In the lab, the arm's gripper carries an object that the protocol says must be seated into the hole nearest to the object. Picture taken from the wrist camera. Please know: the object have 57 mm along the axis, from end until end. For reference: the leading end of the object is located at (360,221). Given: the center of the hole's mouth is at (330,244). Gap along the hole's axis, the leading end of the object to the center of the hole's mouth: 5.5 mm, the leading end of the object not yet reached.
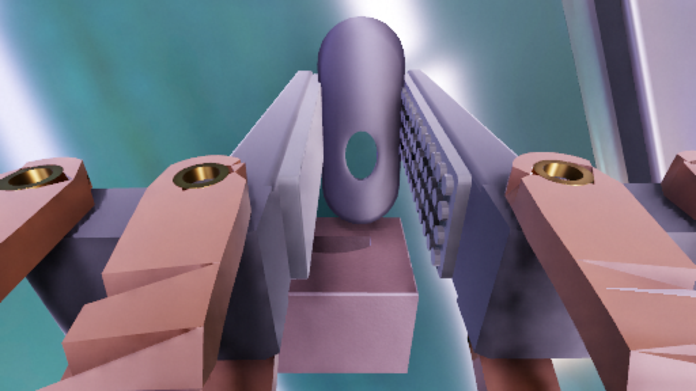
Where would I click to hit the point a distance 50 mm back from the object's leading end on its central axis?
(360,46)

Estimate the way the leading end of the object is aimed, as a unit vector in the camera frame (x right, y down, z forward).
[0.01, 0.94, 0.34]

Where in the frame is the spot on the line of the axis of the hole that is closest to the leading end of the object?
(330,229)

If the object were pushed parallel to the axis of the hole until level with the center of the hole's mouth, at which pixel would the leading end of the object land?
(360,235)

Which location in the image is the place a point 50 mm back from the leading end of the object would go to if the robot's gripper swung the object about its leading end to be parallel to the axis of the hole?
(366,47)

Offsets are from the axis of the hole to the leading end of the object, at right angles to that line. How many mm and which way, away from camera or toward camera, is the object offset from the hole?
4.5 mm away from the camera.

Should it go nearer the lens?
Yes

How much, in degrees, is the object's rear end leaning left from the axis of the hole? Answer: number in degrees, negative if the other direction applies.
1

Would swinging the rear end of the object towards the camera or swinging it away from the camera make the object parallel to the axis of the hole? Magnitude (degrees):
towards, 11°

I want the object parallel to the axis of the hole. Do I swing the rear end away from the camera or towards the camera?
towards

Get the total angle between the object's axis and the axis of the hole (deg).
11°
